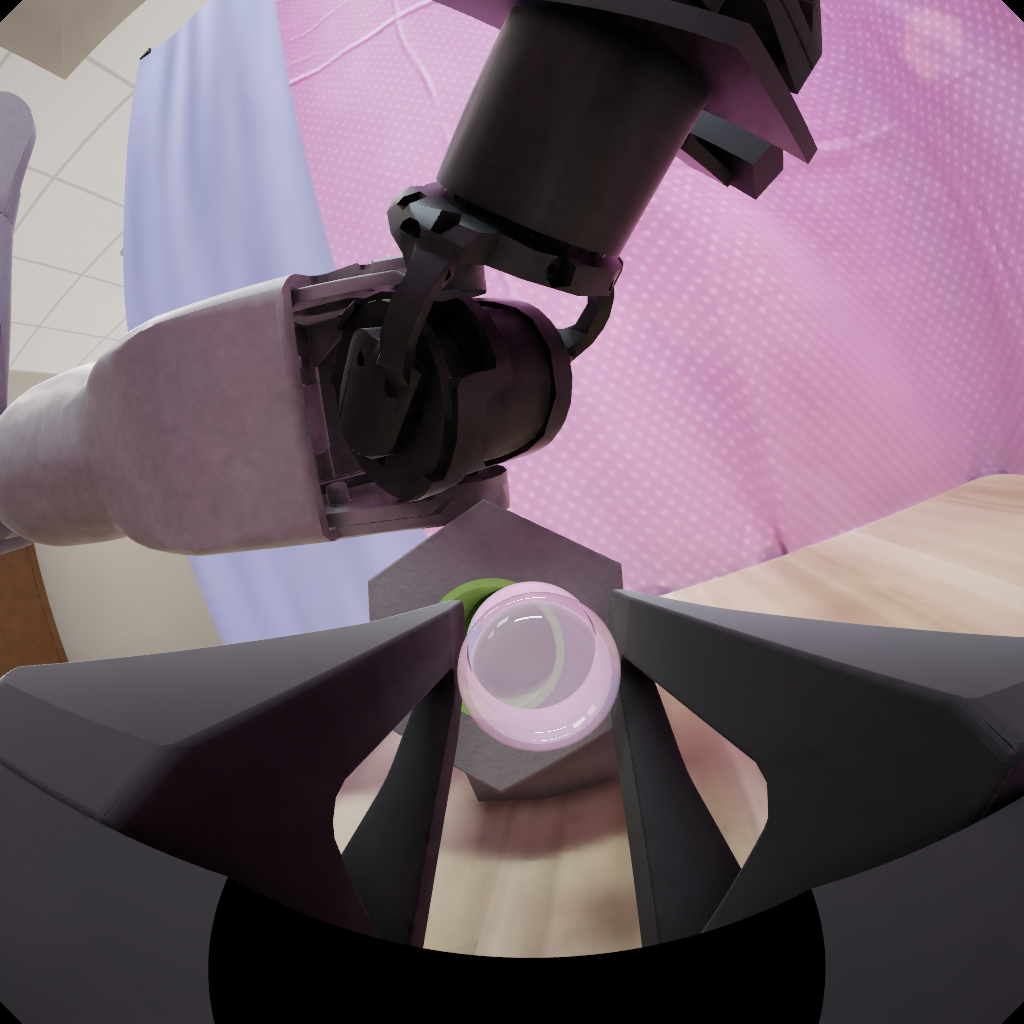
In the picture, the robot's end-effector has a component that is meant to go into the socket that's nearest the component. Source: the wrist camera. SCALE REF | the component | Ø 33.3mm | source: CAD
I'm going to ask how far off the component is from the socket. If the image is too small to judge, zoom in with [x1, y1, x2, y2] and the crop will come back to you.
[350, 470, 720, 840]
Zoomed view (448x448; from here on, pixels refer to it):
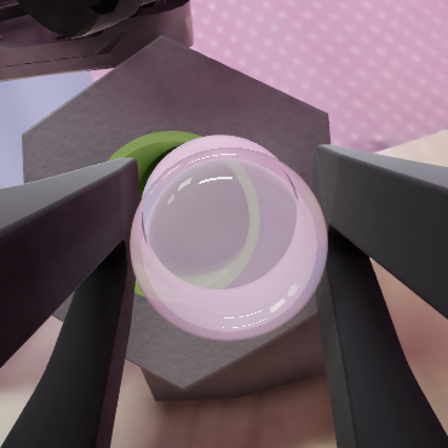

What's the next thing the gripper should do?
Tilt the component's tail end 8° left, pivoting on its leading end. Shift the component 11 mm left and 2 mm toward the bottom of the picture. Then guide it straight in.
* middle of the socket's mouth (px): [171, 218]
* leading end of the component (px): [220, 214]
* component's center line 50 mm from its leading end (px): [226, 243]
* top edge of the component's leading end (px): [220, 135]
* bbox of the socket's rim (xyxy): [97, 141, 249, 293]
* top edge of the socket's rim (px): [171, 141]
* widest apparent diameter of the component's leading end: 159 px
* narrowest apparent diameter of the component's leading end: 155 px
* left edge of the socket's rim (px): [97, 215]
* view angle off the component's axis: 4°
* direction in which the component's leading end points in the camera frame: [0.02, 0.20, 0.98]

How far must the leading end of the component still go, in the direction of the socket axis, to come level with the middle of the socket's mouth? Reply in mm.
Hard to tell from nearly end-on: roughly 0 to 14 mm. A look from the side would help.
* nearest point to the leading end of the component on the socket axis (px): [167, 220]
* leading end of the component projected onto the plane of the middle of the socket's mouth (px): [222, 212]
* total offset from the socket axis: 11 mm
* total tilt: 9°
